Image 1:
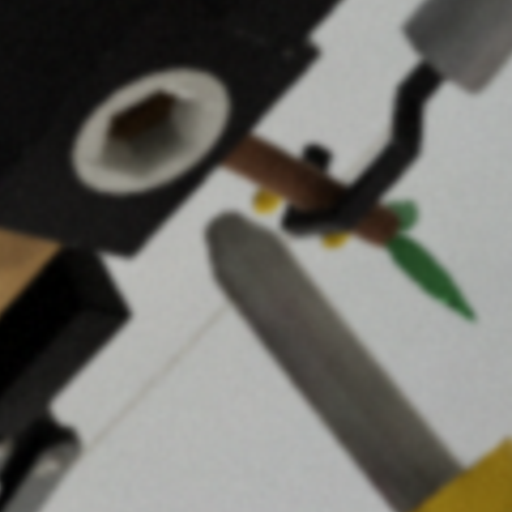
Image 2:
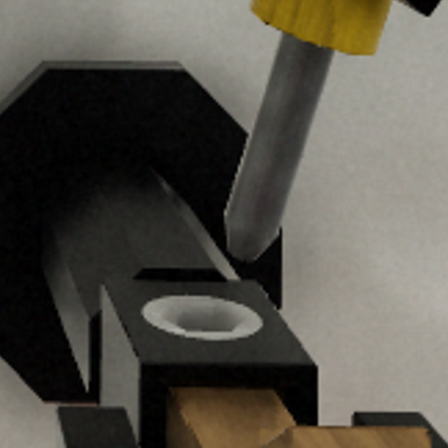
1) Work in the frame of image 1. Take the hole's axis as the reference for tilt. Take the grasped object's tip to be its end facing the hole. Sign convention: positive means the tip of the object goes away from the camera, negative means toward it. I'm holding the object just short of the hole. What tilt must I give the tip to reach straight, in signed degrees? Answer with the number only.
15.5
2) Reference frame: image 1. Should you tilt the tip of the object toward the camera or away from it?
away
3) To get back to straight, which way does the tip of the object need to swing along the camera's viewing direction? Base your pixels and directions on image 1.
Away from the camera
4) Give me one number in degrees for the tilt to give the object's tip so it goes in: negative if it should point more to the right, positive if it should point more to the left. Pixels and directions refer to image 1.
-4.5°
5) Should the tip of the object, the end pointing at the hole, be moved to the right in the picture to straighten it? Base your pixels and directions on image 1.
Yes
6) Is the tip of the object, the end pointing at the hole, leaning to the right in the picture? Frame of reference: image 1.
No
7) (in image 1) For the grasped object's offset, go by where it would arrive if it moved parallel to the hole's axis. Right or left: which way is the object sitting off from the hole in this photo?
right
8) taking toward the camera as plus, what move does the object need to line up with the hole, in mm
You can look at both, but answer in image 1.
+4.4 mm
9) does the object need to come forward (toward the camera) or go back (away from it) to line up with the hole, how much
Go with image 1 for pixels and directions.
forward, 4.4 mm
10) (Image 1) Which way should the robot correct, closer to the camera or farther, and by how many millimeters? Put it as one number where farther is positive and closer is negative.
-4.4 mm
